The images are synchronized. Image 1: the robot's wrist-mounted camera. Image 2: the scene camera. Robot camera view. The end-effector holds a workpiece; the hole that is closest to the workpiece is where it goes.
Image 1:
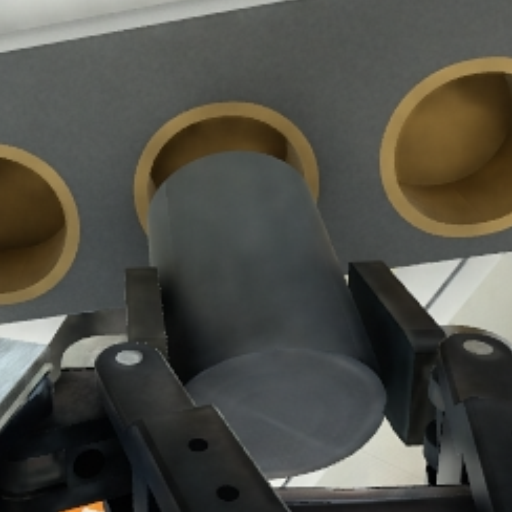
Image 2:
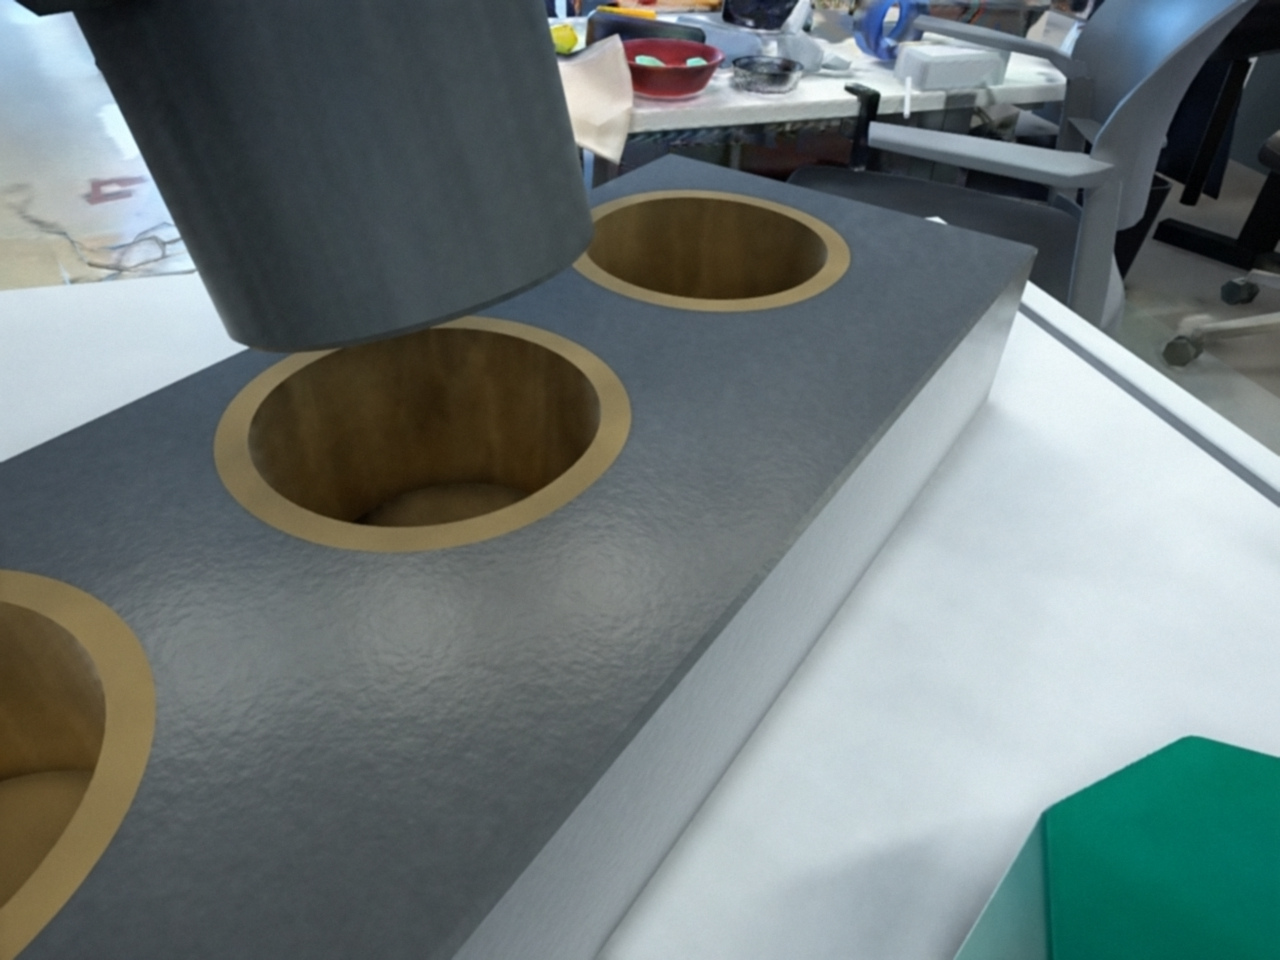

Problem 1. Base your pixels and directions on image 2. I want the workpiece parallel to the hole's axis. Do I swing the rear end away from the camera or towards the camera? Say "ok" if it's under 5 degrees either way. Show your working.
If it were straight, the workpiece would be seen about 65° from end-on
It's seen about 77° from end-on
Its rear end leans 77 - 65 = 12° away from the camera, so its leading end points towards the camera
Answer: towards
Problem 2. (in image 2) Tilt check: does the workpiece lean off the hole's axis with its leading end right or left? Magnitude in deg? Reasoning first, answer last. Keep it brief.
Leading end at (418, 280)
20 mm back along its center line: (355, 96)
If it were straight, that would be at (392, 98)
The difference has a component of 37.6 px left
At about 10.0 px/mm, that's 37.6 / 10.0 = 3.8 mm
Its rear end leans asin(3.8 / 20) = 11° that way, so its leading end points right
Answer: 11 degrees right
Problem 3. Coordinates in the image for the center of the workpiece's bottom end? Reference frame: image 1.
(229, 216)
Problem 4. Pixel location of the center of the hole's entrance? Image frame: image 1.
(225, 191)
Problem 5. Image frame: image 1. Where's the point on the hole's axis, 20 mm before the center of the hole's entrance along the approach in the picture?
(233, 220)
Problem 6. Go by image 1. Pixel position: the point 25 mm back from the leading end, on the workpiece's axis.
(244, 285)
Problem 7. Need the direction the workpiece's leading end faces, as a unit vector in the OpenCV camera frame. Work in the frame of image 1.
[-0.02, -0.61, 0.80]
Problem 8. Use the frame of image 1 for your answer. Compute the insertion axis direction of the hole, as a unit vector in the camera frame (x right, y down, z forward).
[0.04, -0.36, 0.93]
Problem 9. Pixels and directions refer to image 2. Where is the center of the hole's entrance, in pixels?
(428, 411)
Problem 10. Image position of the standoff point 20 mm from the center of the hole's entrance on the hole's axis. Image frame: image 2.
(407, 267)
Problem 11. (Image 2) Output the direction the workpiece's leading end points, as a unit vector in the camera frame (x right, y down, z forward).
[0.21, 0.85, 0.49]
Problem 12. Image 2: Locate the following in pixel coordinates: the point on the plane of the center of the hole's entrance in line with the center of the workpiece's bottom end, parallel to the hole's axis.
(436, 410)
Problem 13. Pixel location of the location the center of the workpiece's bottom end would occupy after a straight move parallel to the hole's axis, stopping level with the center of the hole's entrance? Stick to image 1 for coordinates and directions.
(222, 189)
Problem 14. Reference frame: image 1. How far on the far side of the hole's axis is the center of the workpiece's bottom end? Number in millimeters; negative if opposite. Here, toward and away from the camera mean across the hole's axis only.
-0.6
